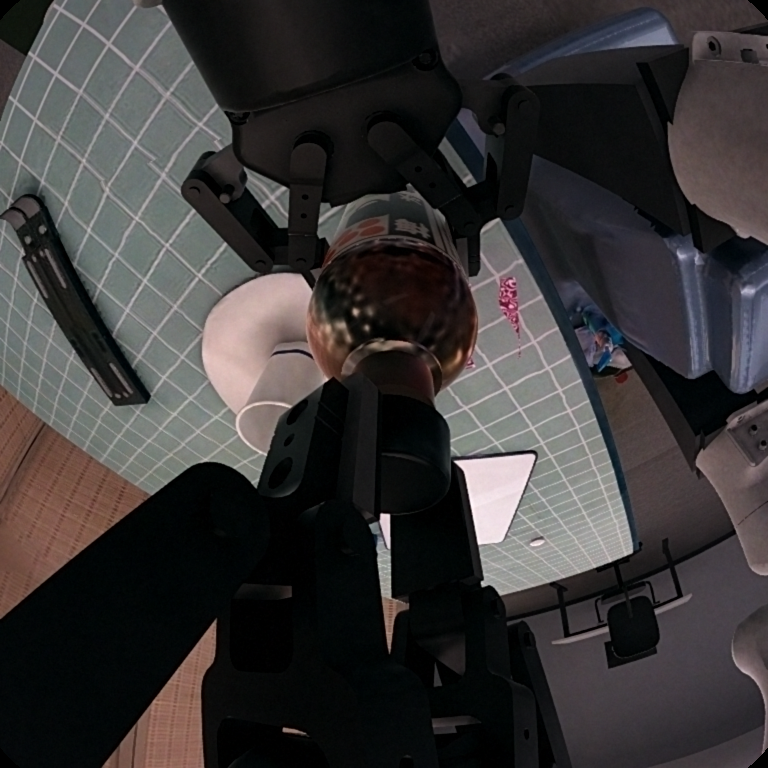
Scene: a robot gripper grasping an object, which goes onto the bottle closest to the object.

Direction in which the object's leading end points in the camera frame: [0.10, -0.67, 0.74]
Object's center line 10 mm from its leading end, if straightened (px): [392, 466]
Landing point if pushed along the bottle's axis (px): [392, 417]
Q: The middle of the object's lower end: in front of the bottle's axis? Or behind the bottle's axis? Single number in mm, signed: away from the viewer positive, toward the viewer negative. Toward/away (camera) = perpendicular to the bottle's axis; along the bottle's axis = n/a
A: 0
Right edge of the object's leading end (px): [450, 438]
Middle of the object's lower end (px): [392, 435]
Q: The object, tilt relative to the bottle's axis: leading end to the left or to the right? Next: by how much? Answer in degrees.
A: 4.5° right
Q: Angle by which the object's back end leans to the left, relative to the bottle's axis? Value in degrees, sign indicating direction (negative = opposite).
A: 4.5
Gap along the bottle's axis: 6 mm
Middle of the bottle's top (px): [391, 417]
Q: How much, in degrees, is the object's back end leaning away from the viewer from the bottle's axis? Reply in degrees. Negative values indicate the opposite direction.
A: -1.2
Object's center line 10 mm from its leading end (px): [389, 465]
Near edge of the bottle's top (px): [391, 383]
